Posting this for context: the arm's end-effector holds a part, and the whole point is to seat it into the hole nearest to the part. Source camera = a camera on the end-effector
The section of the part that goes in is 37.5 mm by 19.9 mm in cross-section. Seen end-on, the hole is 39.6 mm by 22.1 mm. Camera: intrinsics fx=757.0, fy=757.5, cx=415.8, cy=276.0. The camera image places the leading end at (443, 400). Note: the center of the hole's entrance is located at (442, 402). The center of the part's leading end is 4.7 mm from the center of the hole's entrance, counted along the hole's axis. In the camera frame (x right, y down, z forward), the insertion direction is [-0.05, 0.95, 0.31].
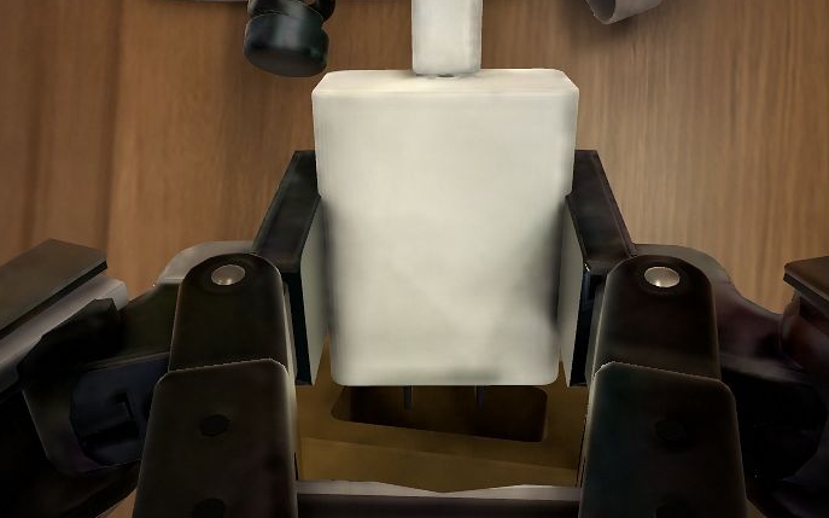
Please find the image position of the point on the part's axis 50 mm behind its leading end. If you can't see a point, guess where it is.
(443, 120)
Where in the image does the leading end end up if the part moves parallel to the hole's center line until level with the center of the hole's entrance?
(442, 423)
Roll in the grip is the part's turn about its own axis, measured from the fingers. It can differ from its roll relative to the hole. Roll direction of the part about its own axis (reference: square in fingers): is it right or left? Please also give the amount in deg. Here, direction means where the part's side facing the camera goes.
Right, 1 degree
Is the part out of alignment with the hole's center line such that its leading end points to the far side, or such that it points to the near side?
Far side
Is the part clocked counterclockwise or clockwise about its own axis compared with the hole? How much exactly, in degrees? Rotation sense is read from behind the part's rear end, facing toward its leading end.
Counterclockwise, 8 degrees
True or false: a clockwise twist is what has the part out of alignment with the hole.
False
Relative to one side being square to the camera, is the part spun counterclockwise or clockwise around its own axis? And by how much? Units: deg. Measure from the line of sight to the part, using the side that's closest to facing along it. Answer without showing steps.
Counterclockwise, 1 degree
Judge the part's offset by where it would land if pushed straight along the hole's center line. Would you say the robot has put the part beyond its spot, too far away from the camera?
No
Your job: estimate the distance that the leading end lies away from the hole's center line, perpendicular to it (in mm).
7.9 mm
